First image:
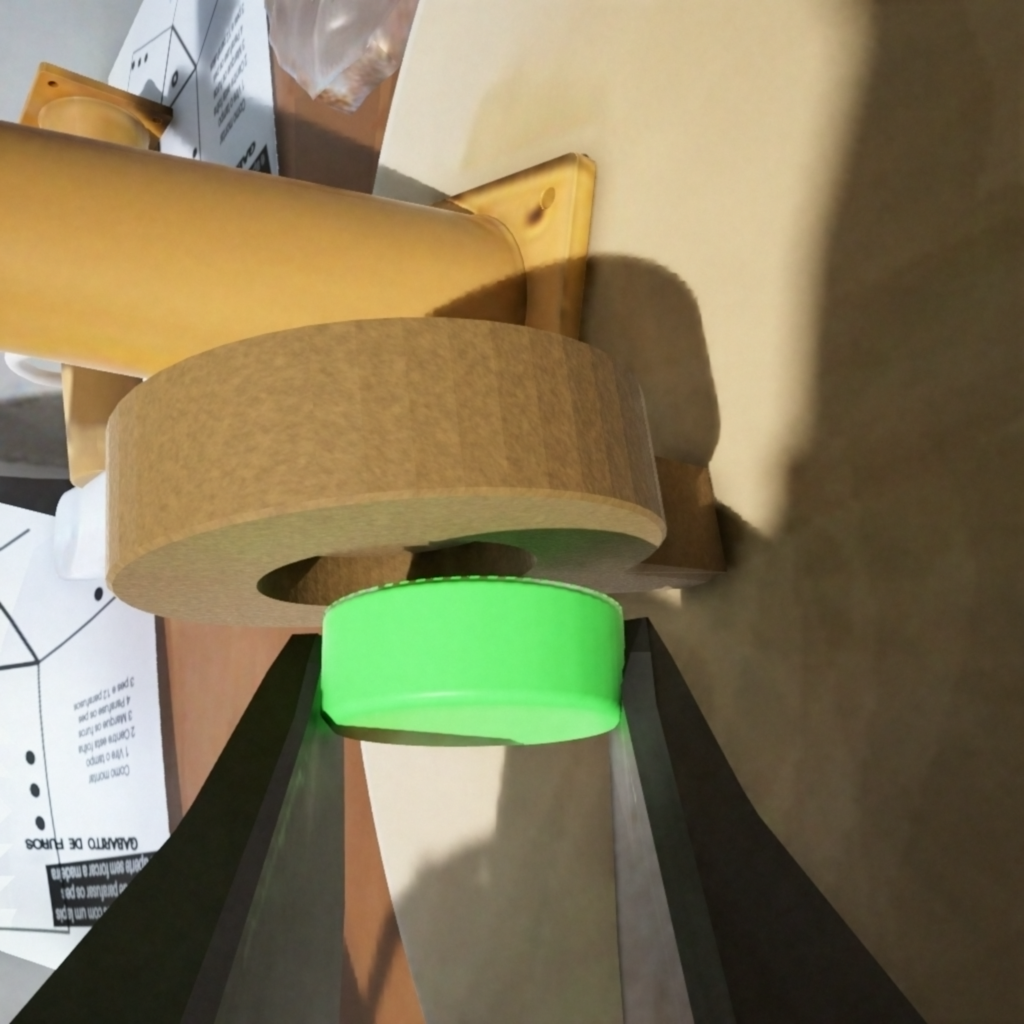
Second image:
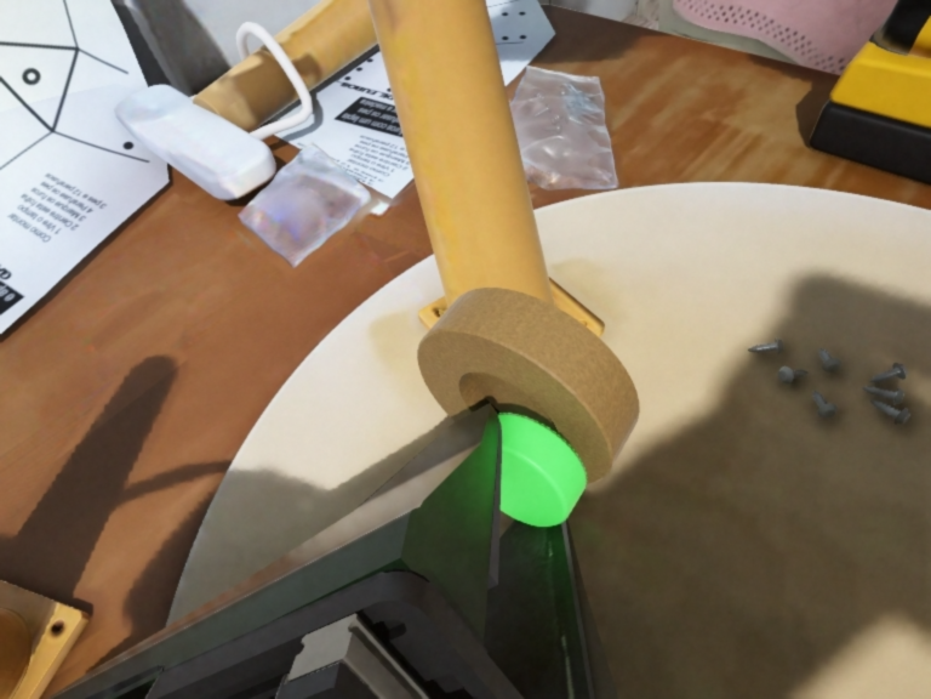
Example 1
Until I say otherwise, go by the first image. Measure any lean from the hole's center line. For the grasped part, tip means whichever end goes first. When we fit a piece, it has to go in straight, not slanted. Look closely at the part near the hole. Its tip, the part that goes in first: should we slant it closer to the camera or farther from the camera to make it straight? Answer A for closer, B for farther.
A

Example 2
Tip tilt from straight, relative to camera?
5° away from the camera.

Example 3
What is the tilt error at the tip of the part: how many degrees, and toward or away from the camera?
5° away from the camera

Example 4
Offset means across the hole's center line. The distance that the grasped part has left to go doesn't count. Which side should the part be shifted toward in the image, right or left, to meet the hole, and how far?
Left, 8 mm

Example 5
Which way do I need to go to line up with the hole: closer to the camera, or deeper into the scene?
Deeper into the scene.

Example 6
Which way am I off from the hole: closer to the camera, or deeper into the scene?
Closer to the camera.

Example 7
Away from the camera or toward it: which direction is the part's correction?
Away from the camera.

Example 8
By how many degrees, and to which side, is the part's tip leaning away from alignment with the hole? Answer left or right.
6 degrees, right

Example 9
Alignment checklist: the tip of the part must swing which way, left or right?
left
